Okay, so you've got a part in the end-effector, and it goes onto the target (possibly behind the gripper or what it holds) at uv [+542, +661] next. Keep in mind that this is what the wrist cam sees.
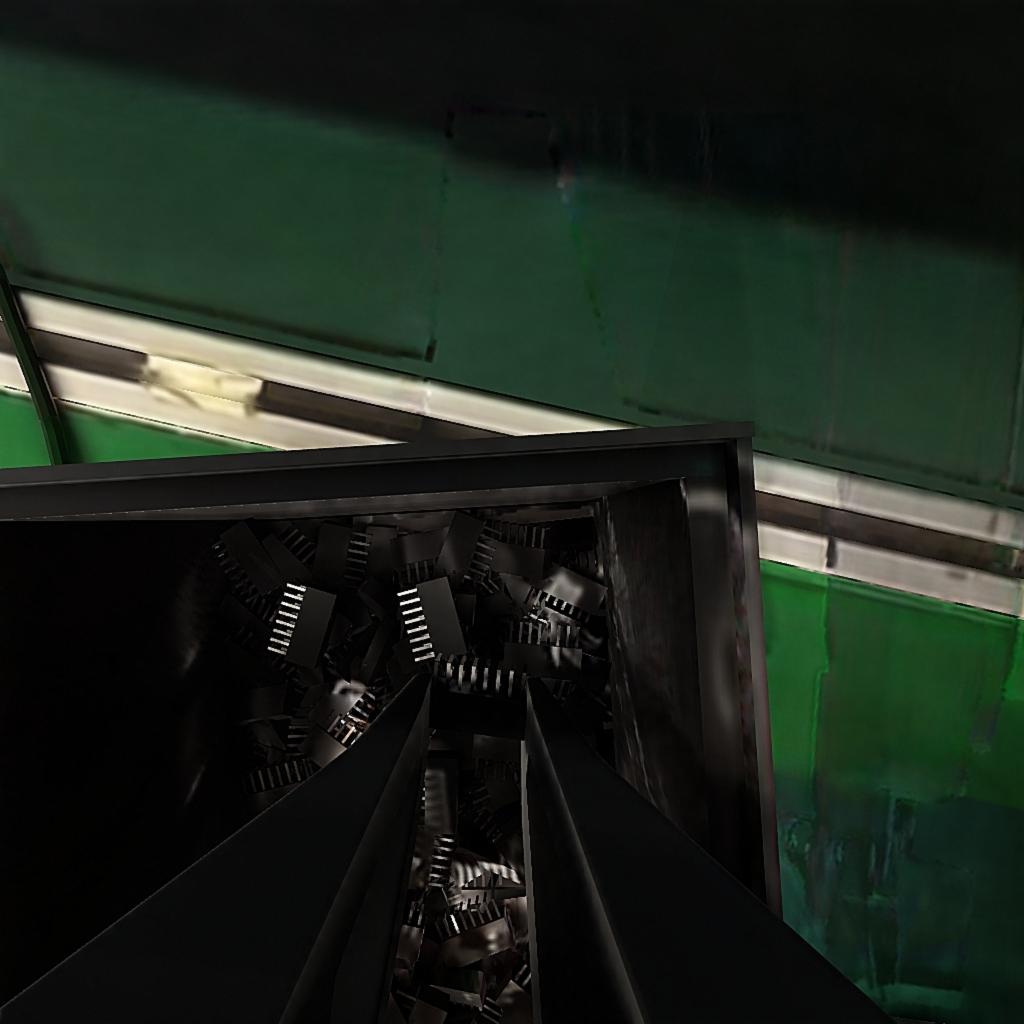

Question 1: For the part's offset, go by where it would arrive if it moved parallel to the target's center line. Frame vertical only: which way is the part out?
Toward the top
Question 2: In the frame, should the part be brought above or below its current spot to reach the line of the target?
Below
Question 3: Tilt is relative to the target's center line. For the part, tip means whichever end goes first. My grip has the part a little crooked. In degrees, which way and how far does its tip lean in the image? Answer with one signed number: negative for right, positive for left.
-4°
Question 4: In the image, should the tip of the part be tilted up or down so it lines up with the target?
down
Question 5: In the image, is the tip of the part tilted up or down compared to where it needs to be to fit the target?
up
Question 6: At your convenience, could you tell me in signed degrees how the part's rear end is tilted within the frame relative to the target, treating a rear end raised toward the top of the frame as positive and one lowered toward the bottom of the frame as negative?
-10°
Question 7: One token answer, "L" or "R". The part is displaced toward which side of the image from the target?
L
